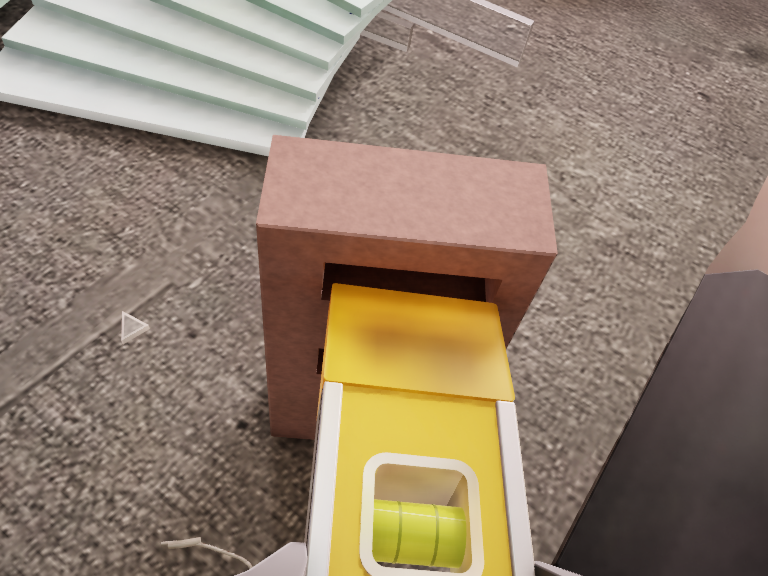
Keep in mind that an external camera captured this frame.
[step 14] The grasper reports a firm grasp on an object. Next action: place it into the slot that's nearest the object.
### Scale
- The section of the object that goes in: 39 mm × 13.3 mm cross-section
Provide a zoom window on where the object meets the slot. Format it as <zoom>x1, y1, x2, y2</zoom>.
<zoom>160, 116, 620, 576</zoom>
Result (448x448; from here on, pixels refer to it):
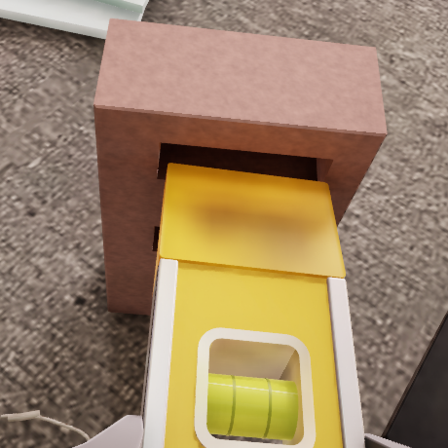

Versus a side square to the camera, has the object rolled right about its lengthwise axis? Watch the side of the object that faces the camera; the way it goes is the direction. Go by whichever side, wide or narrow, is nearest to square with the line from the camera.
yes

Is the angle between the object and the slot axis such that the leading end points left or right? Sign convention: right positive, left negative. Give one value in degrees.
-1

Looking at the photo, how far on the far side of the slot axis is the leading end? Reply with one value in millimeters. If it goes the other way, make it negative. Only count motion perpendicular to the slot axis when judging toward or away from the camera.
1.4

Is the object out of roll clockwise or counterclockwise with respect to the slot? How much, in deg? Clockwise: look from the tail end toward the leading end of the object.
clockwise, 3°

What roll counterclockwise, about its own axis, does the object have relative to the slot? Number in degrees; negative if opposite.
-3

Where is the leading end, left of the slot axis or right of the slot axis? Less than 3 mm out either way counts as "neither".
neither

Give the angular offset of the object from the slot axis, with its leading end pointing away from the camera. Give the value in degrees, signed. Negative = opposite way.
8

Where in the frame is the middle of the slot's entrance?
(242, 169)

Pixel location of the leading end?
(245, 182)

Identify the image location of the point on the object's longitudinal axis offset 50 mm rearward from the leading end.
(246, 378)

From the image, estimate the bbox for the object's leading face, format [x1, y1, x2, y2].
[164, 161, 328, 202]

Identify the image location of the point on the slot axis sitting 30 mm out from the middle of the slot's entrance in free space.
(240, 282)

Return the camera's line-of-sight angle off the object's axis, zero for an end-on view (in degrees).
49°

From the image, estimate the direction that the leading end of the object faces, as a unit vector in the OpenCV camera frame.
[0.02, -0.74, 0.67]

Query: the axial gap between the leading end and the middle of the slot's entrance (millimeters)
2.9 mm

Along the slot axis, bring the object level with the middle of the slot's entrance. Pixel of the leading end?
(246, 172)

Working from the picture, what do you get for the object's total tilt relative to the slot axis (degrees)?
8°
